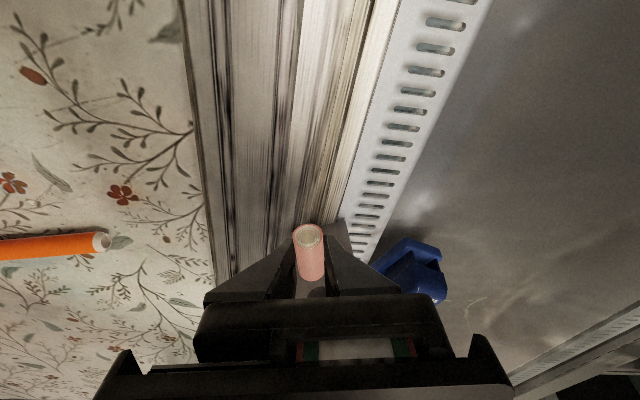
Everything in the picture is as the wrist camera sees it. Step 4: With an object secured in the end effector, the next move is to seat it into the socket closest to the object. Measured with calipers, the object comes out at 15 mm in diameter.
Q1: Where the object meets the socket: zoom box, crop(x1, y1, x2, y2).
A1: crop(240, 200, 390, 350)
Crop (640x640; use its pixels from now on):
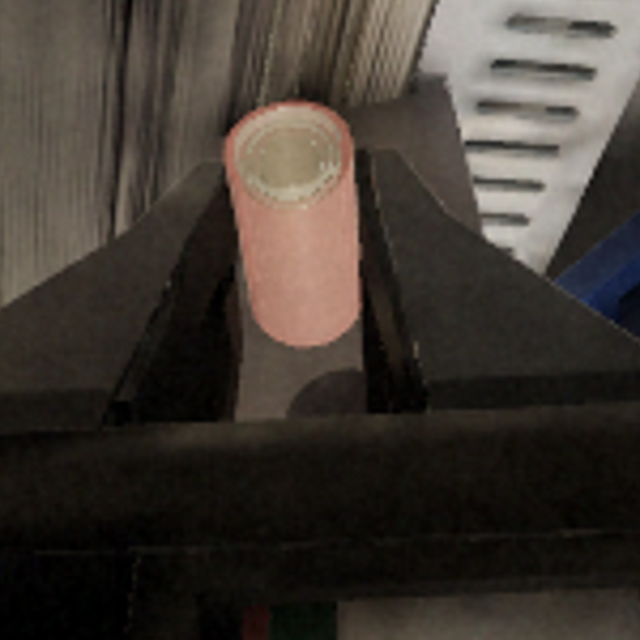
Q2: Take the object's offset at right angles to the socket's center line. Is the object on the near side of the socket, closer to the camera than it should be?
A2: No
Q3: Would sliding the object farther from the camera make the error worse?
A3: Yes
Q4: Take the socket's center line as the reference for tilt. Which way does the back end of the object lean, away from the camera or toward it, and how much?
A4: Toward the camera, 7 degrees.
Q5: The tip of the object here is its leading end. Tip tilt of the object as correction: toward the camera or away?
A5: As correction, the tip should be tilted 7° toward the camera.
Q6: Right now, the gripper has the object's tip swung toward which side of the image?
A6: Left
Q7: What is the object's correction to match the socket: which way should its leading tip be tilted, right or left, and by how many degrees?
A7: Right, 6 degrees
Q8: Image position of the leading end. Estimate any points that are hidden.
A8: (306, 295)
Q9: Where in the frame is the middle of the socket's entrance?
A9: (343, 423)
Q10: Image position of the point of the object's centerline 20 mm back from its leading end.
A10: (297, 218)
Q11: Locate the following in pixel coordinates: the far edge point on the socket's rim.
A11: (324, 373)
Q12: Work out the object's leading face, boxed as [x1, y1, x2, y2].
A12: [250, 245, 362, 347]
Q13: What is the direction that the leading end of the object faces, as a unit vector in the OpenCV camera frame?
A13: [0.04, 0.63, 0.78]
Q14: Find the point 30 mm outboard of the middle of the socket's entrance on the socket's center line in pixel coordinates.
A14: (300, 313)
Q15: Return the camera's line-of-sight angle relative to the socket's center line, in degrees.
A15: 28
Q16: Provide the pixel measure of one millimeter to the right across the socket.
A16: 7.1
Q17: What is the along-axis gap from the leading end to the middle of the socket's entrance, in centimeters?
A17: 2.3
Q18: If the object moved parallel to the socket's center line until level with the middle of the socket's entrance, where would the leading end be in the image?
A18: (338, 378)
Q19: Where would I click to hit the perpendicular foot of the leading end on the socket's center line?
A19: (311, 342)
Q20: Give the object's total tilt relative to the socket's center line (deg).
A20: 9
